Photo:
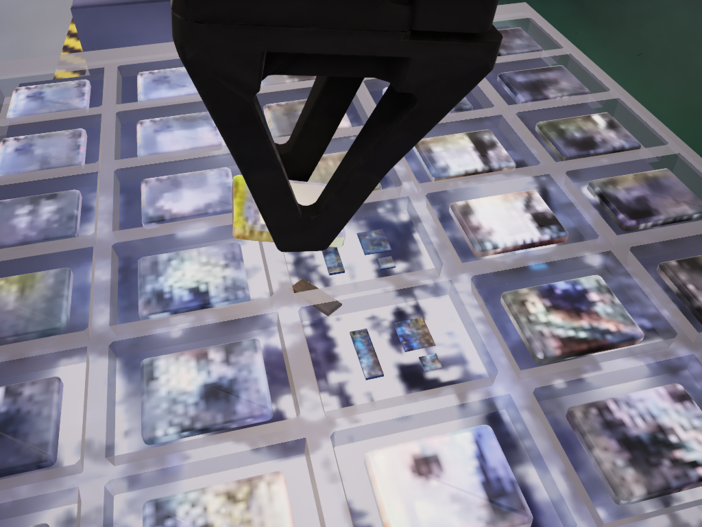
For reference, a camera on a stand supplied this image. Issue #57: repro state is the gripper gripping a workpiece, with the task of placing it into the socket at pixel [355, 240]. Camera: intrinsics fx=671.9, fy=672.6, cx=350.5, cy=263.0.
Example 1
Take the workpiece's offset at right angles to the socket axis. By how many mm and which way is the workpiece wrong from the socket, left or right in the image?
21.1 mm left
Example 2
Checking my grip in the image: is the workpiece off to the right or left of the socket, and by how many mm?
Left, 21.1 mm
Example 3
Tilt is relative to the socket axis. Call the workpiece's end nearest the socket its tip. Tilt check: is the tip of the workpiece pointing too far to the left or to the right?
left
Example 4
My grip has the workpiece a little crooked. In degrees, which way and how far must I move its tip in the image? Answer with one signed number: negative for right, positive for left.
-13°
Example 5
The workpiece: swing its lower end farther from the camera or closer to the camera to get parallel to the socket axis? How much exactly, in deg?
1° farther
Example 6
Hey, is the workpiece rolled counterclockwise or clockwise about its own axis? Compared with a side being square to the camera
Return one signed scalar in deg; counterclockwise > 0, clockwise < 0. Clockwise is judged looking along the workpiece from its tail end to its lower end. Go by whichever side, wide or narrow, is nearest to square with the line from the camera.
11
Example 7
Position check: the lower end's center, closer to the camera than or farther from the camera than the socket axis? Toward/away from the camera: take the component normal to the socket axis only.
Closer
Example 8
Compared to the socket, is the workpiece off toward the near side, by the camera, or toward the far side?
Toward the near side, 1.0 mm.
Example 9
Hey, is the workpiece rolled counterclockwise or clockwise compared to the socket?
Clockwise
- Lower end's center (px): [285, 217]
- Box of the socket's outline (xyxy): [273, 196, 444, 293]
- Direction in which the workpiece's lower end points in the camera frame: [-0.22, 0.75, 0.63]
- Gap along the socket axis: 11.7 mm
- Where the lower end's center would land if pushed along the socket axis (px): [288, 246]
